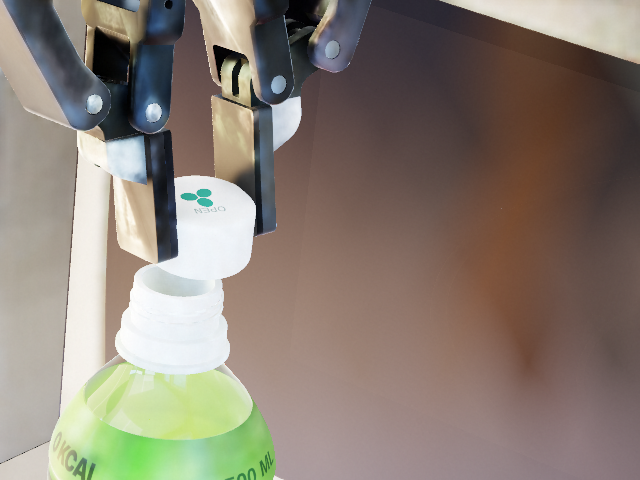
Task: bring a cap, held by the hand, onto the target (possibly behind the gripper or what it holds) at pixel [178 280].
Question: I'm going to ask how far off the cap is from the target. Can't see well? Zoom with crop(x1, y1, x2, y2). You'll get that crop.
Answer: crop(100, 140, 300, 340)
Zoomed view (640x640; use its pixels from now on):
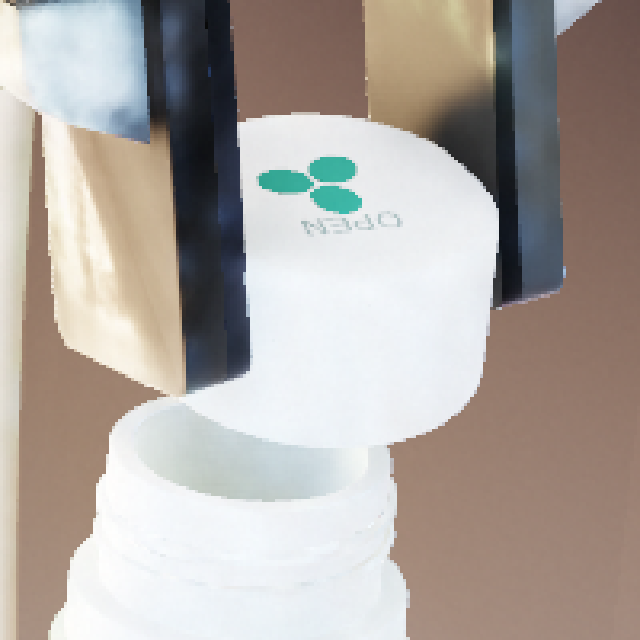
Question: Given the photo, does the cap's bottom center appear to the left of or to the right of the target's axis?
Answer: Right
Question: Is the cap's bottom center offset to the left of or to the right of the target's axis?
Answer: Right
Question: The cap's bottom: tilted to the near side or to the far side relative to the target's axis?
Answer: Far side
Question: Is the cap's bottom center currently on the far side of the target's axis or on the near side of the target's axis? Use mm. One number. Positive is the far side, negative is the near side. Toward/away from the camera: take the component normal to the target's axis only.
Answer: 7.4
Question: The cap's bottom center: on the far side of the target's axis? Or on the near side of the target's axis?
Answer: Far side
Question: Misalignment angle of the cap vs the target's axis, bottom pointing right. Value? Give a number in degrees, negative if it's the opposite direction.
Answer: -1
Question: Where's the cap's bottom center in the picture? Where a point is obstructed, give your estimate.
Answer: (312, 361)
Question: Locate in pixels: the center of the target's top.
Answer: (251, 448)
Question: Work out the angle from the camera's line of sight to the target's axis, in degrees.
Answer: 64°
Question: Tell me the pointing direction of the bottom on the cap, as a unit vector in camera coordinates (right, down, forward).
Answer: [-0.12, 0.84, 0.52]
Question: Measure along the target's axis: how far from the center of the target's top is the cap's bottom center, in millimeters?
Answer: 5.5 mm
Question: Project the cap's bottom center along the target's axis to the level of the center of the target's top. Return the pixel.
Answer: (307, 417)
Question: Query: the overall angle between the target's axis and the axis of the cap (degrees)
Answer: 7°
